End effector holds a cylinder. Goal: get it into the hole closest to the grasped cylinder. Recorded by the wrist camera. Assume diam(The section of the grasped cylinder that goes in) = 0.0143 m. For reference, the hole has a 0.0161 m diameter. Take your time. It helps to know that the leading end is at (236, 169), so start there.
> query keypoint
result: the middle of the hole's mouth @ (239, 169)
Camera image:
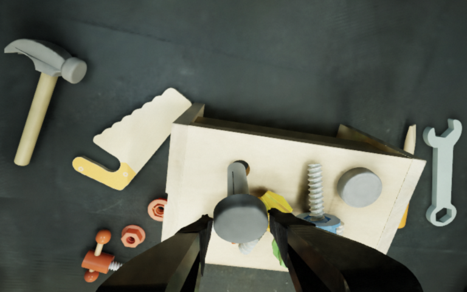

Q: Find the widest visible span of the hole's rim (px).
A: 20 px

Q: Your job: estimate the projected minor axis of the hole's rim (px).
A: 19 px

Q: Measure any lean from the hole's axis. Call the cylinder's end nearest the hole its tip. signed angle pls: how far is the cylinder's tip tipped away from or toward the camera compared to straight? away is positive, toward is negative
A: -13°

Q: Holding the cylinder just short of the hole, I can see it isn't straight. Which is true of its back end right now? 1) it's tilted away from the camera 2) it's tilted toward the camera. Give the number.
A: 1

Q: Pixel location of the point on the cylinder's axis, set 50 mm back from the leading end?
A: (240, 219)

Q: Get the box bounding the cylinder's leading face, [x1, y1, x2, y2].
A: [227, 161, 245, 176]

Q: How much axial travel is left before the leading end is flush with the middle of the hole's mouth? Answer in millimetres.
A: 4 mm

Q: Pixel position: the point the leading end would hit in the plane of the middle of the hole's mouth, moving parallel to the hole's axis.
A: (235, 167)

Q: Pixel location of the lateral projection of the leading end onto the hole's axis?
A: (240, 171)

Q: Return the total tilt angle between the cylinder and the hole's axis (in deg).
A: 13°
